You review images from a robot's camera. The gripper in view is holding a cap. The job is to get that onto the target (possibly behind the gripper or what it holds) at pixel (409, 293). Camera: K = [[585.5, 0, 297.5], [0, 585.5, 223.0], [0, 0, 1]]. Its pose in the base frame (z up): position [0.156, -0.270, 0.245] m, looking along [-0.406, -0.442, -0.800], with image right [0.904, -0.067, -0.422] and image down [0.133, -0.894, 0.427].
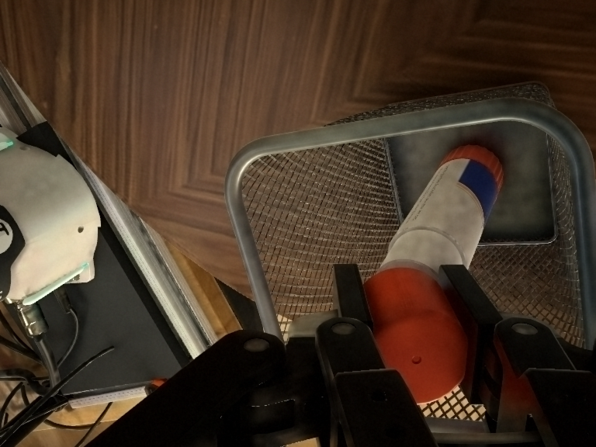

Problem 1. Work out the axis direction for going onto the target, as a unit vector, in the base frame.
[0.00, 0.00, -1.00]
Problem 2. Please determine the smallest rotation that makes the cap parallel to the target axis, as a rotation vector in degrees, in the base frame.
[8, -25, 0]
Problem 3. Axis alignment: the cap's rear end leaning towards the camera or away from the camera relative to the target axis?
Towards
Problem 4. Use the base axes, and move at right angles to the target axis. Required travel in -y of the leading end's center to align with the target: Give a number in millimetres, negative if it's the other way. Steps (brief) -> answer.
Move right ≈ 0.3 mm, along [0.93, -0.36, 0.00]
Move away from the camera ≈ 0.6 mm, along [-0.36, -0.93, 0.00]
y: 0.3 × -0.36 + 0.6 × -0.93 = -0.7 mm
Answer: 0.7
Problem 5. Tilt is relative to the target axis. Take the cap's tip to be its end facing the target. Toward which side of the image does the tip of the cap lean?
Left
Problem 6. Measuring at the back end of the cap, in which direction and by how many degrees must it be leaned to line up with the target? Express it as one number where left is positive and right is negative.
+20°
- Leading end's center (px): x=399, y=310
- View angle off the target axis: 36°
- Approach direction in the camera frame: [0.42, -0.43, 0.80]
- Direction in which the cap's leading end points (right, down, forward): [0.00, -0.32, 0.95]
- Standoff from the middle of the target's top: 10.6 mm
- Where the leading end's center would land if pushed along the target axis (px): x=409, y=291
